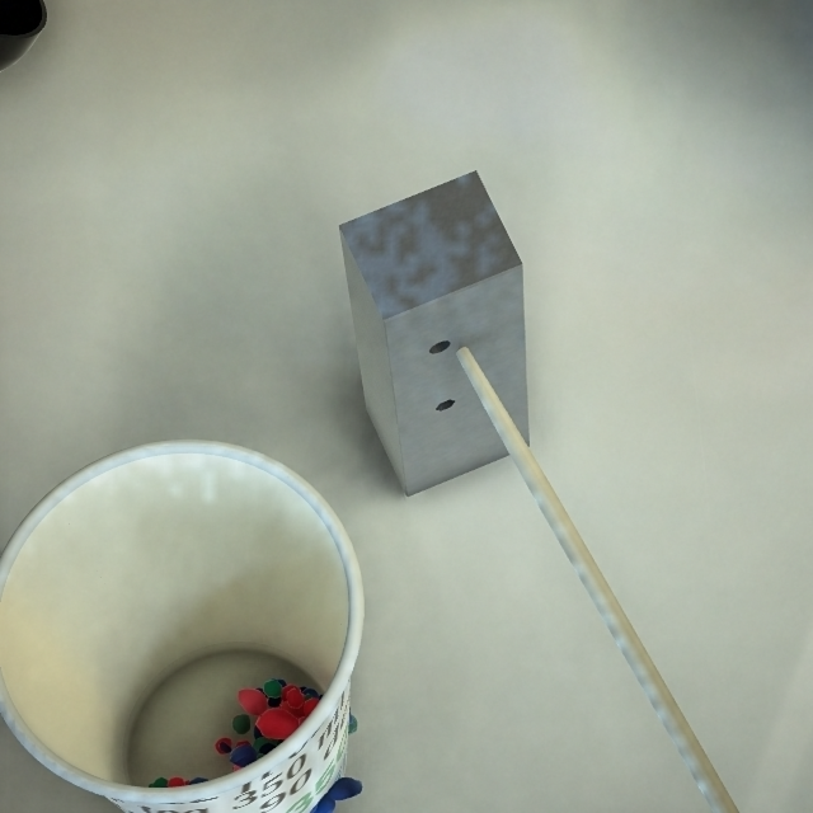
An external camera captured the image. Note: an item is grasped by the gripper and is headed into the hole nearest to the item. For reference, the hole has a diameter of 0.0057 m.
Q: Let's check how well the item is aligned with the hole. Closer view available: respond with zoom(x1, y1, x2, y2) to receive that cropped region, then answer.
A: zoom(390, 320, 520, 450)
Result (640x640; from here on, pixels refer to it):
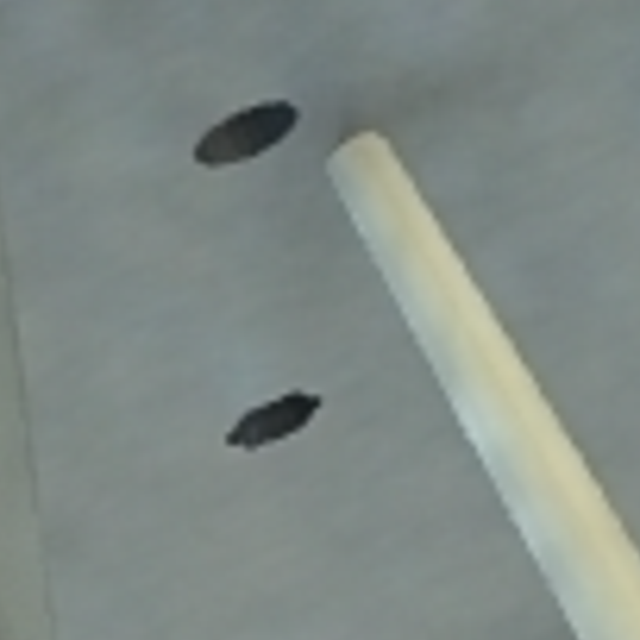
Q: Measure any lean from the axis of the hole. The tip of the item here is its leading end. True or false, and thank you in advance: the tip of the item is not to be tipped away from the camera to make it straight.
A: True
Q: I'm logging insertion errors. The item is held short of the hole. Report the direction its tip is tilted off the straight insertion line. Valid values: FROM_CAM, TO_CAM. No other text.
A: FROM_CAM
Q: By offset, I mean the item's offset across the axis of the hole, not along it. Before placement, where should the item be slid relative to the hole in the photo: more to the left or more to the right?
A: It should be slid more to the left.
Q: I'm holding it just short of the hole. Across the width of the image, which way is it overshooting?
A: To the right.
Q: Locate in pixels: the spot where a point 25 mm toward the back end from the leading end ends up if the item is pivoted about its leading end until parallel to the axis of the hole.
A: (552, 566)
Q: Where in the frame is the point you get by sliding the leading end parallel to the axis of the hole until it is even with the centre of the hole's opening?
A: (342, 126)
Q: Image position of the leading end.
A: (353, 149)
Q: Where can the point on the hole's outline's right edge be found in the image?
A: (297, 109)
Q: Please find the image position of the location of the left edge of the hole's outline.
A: (194, 159)
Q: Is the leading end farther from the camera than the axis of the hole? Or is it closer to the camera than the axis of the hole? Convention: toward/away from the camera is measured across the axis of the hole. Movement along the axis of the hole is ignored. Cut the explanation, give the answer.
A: Farther
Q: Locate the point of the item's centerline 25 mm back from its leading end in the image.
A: (573, 534)
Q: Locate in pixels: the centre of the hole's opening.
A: (246, 134)
